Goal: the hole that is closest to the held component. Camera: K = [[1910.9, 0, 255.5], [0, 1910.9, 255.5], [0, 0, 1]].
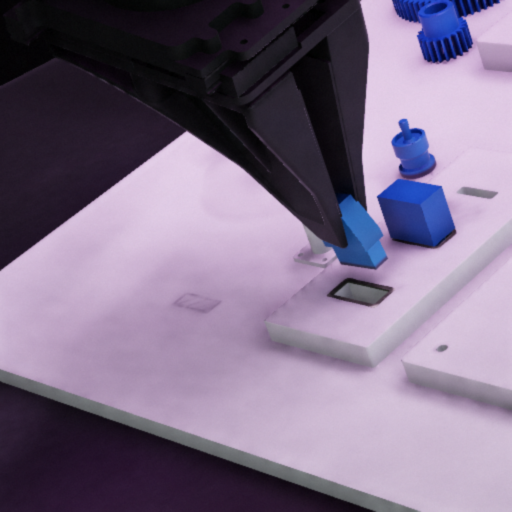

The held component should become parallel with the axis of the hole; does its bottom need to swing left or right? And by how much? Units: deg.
6° left
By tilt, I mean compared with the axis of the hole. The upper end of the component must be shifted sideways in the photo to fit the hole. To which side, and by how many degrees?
Right, 6°
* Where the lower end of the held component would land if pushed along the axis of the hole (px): [368, 273]
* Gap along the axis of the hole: 5.2 mm
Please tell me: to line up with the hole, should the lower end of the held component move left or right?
Left
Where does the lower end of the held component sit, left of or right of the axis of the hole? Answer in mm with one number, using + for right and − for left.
4.8
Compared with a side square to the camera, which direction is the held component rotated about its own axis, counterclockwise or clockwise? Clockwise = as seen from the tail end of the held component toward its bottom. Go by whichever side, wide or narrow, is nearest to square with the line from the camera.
Counterclockwise
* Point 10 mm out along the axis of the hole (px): [351, 268]
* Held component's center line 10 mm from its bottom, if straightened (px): [355, 237]
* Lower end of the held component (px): [364, 261]
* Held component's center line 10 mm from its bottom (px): [352, 238]
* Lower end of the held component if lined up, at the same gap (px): [356, 279]
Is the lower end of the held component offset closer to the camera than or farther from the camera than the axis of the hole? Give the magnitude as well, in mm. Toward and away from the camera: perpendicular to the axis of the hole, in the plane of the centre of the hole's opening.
10.2 mm farther
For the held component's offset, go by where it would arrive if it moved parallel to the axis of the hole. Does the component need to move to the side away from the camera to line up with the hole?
No
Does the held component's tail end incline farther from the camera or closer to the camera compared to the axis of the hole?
Farther
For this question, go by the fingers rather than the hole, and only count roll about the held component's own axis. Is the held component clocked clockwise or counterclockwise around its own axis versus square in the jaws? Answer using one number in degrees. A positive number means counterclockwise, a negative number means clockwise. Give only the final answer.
-1
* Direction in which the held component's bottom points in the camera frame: [0.42, 0.80, 0.43]
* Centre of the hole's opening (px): [360, 292]
